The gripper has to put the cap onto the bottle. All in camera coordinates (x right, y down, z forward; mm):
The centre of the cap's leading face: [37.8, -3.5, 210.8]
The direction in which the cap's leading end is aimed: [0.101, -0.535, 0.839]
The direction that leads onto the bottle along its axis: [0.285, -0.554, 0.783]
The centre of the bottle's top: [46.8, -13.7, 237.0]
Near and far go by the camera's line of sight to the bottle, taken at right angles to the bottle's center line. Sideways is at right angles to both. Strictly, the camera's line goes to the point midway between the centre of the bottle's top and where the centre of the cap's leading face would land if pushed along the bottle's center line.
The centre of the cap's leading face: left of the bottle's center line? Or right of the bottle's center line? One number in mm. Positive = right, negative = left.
-1.6

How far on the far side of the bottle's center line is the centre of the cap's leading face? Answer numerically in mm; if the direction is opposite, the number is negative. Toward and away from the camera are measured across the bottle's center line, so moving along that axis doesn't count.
-6.7

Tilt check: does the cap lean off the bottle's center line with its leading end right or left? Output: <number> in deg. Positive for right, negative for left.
-10

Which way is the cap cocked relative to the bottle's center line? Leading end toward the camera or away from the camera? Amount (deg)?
Away, 4°
